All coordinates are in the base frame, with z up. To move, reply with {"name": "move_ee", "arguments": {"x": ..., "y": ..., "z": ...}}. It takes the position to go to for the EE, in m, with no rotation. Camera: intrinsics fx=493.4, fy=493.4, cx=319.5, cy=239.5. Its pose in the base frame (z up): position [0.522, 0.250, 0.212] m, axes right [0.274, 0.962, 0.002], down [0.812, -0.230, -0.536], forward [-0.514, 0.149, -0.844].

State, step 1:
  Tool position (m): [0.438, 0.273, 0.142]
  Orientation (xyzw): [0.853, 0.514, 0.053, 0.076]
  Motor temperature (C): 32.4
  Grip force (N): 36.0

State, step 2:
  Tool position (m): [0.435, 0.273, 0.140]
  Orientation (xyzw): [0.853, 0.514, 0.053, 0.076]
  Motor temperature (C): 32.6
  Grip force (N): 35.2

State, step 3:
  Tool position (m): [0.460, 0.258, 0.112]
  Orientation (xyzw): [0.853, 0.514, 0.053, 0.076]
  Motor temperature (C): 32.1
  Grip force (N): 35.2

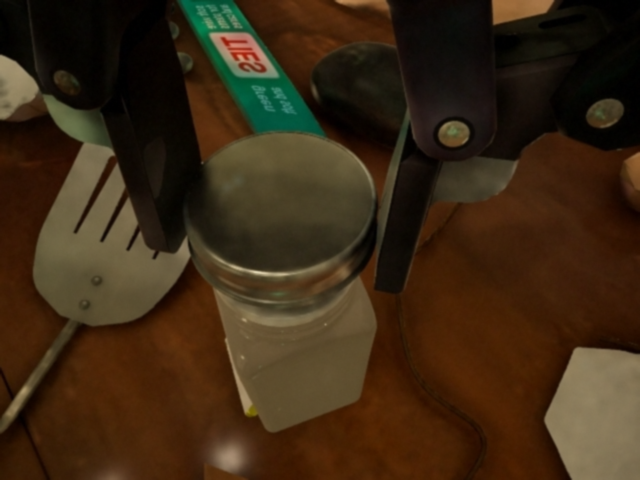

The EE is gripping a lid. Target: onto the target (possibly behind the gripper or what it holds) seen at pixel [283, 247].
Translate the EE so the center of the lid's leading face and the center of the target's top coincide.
{"name": "move_ee", "arguments": {"x": 0.459, "y": 0.258, "z": 0.102}}
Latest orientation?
[0.853, 0.514, 0.053, 0.076]
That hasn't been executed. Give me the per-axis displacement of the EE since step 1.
[0.022, -0.015, -0.030]
